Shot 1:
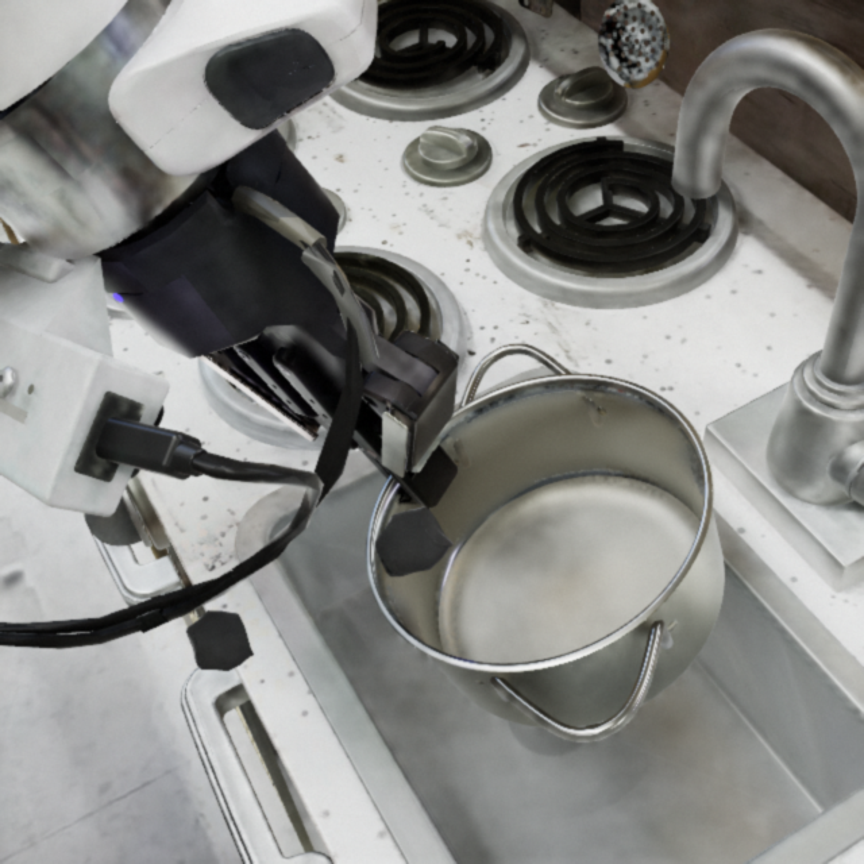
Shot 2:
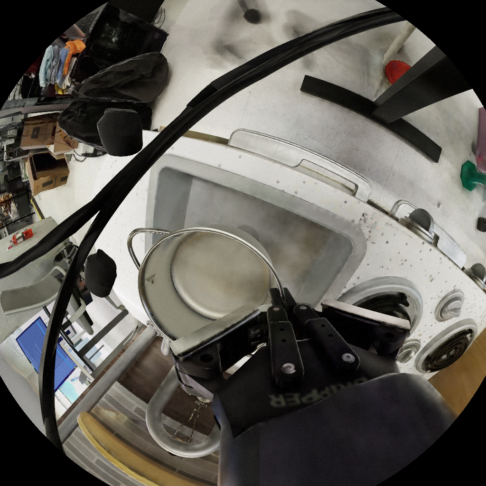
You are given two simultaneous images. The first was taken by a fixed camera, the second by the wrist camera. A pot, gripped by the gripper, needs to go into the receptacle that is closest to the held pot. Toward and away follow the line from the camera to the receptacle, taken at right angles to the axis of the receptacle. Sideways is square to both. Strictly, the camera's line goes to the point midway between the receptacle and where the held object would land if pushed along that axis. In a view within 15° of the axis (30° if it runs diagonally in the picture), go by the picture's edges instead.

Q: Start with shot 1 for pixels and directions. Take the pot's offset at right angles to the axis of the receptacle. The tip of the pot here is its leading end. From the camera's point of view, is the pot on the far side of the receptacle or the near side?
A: The far side

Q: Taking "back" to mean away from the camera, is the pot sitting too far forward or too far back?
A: too far back

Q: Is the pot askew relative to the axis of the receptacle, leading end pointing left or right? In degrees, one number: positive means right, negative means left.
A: +16

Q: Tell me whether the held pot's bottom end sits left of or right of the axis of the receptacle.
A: Right
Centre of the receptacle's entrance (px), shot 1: [549, 632]
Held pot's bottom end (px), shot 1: [576, 599]
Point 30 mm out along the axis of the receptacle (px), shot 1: [548, 591]
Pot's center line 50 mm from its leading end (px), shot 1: [539, 526]
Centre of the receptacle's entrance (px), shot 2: [227, 261]
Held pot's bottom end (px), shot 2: [220, 276]
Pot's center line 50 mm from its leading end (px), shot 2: [208, 299]
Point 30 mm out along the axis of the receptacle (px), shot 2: [216, 275]
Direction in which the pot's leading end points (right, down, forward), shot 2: [0.10, -0.24, 0.96]
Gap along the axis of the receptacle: 14 mm
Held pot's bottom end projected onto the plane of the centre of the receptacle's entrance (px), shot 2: [225, 269]
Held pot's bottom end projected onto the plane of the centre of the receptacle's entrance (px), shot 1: [576, 617]
